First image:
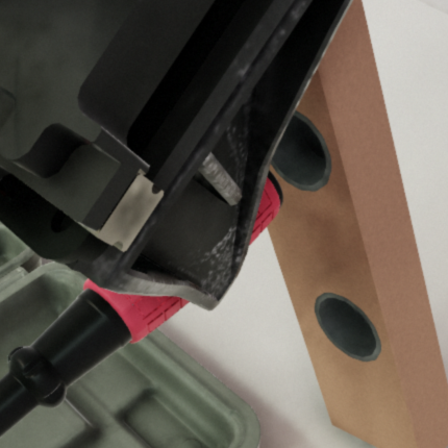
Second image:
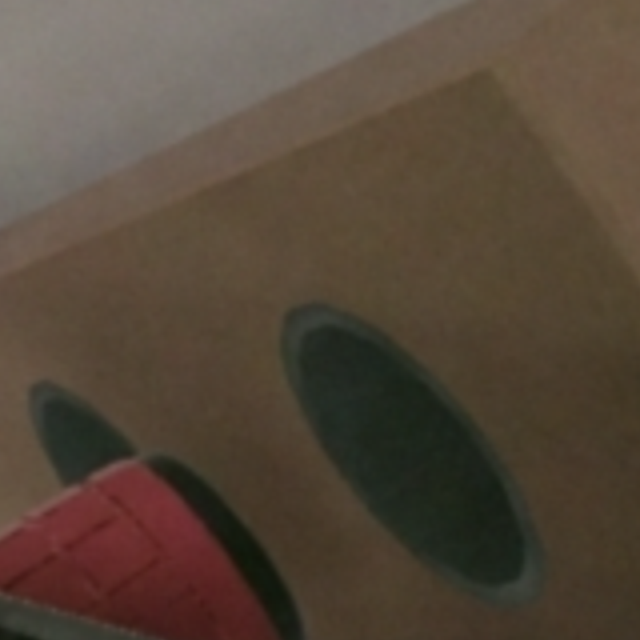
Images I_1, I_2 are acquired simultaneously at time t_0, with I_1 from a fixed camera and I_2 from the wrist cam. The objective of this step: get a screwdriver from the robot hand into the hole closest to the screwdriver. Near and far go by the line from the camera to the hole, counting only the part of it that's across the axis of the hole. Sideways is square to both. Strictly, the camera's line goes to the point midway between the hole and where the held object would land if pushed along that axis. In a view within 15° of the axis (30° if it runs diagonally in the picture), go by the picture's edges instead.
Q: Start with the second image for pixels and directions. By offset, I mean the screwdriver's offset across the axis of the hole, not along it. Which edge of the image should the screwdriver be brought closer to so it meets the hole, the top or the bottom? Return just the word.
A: bottom
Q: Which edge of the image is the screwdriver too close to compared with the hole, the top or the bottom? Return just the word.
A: top
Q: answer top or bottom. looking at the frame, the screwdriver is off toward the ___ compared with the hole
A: top
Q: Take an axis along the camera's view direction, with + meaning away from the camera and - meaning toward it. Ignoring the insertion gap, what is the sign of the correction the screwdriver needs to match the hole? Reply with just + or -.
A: -
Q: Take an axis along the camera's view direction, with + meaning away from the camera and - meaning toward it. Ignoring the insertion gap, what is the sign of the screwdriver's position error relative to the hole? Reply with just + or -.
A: +
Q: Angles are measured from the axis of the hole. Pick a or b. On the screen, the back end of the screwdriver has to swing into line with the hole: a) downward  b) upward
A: a
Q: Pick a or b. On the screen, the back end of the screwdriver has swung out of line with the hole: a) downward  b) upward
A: b
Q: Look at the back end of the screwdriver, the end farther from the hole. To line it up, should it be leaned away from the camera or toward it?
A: Toward it
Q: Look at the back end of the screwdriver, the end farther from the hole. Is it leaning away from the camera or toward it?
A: Away
